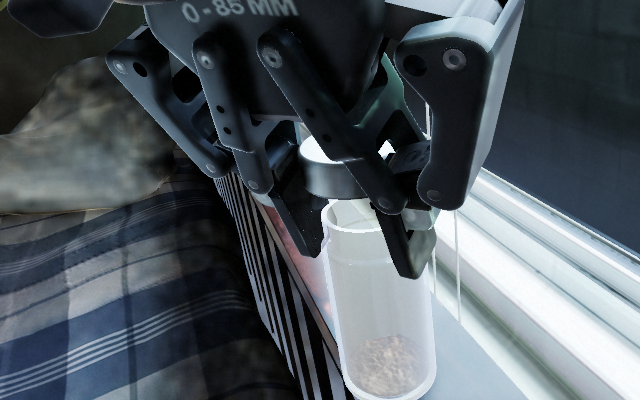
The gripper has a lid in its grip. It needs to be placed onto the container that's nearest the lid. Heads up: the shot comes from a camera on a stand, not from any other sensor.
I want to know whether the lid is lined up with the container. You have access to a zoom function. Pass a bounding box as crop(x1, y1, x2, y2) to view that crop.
crop(260, 110, 430, 280)
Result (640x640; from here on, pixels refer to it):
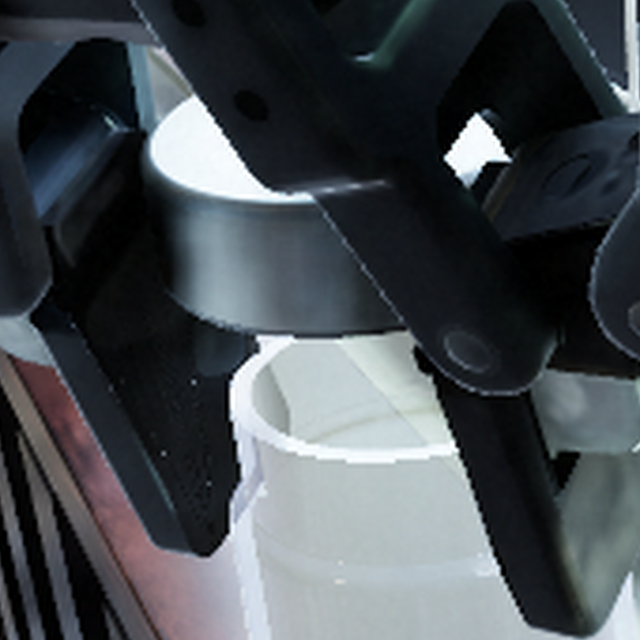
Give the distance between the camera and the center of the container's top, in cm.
23.0 cm
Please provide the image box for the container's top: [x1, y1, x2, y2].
[229, 295, 590, 462]
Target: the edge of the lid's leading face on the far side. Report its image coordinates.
(366, 159)
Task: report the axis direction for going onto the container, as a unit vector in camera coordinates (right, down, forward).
[0.16, 0.90, 0.42]
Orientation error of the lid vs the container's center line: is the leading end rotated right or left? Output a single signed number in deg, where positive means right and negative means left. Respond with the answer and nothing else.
0
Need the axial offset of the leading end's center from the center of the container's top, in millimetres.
17.5 mm
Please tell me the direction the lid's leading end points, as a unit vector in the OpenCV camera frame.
[0.16, 0.89, 0.43]
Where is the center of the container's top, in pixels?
(407, 372)
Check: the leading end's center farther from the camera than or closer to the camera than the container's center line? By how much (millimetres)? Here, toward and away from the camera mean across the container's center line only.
closer, 4.6 mm
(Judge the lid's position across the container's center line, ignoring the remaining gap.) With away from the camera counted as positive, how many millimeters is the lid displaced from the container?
-4.6 mm
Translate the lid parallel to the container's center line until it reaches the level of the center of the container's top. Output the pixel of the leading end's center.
(398, 393)
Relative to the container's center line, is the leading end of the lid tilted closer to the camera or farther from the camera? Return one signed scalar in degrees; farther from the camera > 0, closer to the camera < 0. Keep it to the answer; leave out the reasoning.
1
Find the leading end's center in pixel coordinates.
(376, 239)
